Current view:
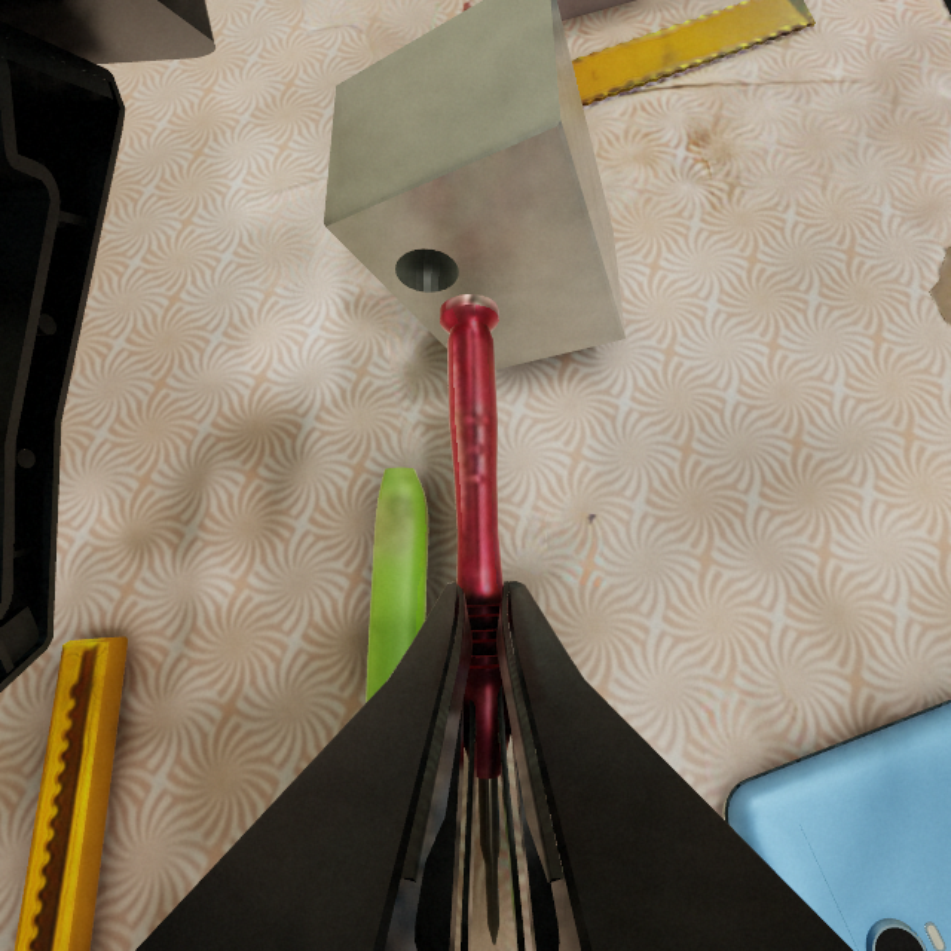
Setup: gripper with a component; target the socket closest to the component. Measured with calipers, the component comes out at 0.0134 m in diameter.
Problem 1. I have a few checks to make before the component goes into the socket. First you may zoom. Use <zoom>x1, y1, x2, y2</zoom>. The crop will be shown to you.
<zoom>330, 180, 660, 510</zoom>
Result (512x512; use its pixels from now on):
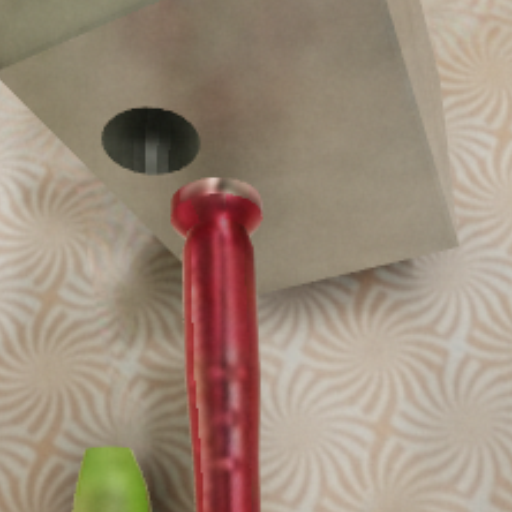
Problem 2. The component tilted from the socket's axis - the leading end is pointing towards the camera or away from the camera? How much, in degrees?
towards, 3°
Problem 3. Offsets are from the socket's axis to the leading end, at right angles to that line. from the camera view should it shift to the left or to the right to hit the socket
to the left
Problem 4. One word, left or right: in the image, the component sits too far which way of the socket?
right
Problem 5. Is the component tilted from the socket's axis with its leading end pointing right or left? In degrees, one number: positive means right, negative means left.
-2
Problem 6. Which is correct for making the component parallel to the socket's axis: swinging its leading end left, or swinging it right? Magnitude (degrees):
right, 2°
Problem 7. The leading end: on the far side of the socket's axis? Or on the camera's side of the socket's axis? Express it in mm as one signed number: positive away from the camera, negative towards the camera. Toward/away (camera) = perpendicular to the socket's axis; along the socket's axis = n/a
2
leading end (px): [215, 198]
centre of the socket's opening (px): [151, 143]
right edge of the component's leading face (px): [261, 198]
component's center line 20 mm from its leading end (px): [220, 324]
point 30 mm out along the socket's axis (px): [147, 328]
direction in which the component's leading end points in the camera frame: [-0.04, -0.97, 0.23]
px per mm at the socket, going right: 6.8
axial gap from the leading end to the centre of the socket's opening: 8 mm
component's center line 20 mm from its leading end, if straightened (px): [217, 321]
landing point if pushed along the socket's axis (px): [215, 152]
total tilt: 3°
